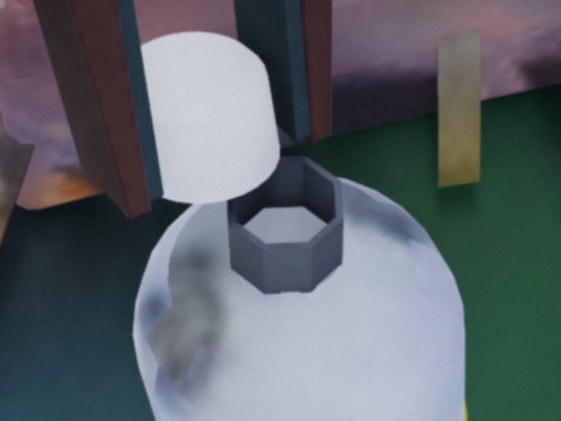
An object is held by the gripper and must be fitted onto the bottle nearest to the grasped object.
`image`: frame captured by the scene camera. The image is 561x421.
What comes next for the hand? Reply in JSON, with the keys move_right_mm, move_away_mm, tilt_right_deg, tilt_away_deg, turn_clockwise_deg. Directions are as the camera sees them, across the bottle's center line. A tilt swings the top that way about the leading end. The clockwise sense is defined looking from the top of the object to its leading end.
{"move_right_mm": 14.6, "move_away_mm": -5.6, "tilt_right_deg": 2, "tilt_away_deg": -12, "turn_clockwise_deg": 0}
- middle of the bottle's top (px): (285, 201)
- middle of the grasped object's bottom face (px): (205, 154)
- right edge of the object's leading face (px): (280, 149)
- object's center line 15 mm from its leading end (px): (197, 89)
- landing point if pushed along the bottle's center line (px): (207, 181)
